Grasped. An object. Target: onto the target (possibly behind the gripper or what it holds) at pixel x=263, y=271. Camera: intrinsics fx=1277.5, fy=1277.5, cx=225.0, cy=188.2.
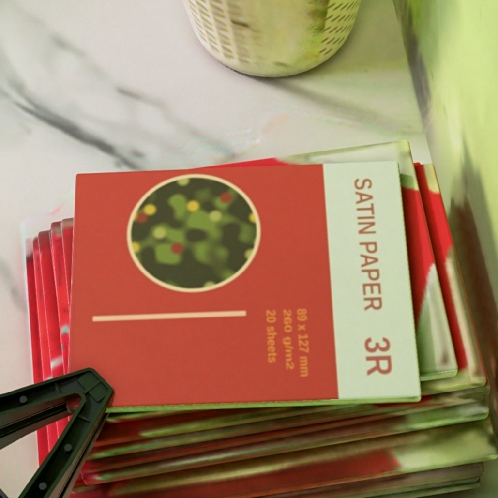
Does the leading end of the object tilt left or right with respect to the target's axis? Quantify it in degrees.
1° left
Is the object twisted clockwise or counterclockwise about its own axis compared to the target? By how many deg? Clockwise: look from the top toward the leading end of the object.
6° clockwise
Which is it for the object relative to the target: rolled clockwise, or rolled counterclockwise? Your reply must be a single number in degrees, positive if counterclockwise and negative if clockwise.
-6
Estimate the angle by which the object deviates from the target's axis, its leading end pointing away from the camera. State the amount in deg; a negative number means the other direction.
-1
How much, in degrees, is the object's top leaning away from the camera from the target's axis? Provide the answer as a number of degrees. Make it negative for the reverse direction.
1
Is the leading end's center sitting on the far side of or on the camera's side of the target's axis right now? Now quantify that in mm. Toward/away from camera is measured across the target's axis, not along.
7.6 mm to the camera's side
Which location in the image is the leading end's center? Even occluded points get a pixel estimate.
(240, 285)
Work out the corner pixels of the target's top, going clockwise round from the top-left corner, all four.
(84, 181), (408, 137), (459, 370), (103, 419)
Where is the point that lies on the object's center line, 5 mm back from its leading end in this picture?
(239, 280)
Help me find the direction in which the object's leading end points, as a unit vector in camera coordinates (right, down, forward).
[0.04, 0.47, 0.88]
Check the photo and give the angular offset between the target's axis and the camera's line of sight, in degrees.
23
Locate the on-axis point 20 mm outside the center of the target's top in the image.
(262, 251)
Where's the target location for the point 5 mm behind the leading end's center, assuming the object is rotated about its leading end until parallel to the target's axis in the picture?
(239, 281)
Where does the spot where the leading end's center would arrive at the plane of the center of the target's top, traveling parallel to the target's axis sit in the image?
(240, 290)
